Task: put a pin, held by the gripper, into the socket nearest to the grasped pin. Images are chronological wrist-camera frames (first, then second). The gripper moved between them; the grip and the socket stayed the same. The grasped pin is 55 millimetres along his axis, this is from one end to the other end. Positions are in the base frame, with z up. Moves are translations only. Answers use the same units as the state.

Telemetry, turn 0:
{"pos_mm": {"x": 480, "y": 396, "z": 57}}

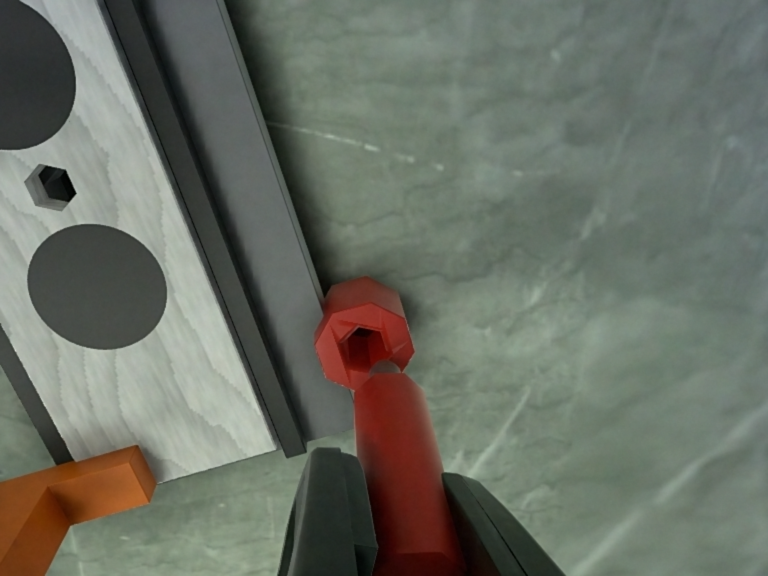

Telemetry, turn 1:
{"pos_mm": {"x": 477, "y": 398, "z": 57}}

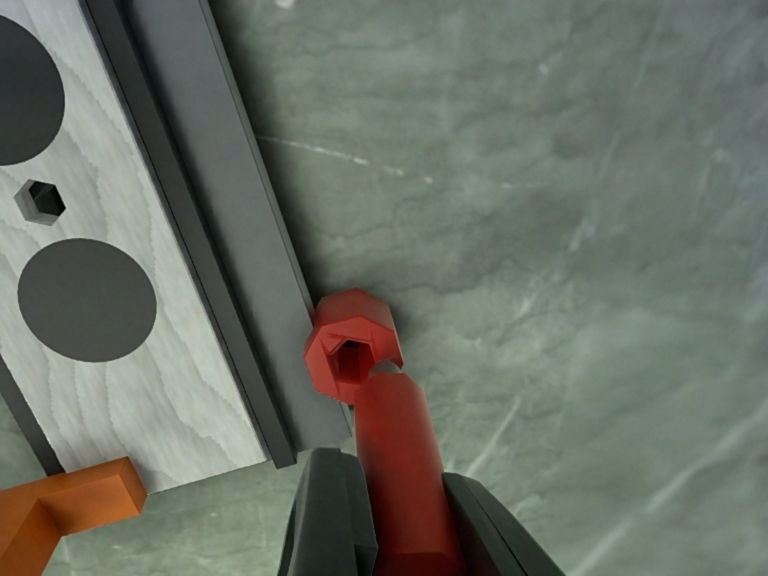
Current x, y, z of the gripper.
{"x": 477, "y": 398, "z": 57}

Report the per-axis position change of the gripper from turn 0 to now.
{"x": -3, "y": 2, "z": 0}

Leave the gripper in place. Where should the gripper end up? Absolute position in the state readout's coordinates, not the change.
{"x": 477, "y": 398, "z": 57}
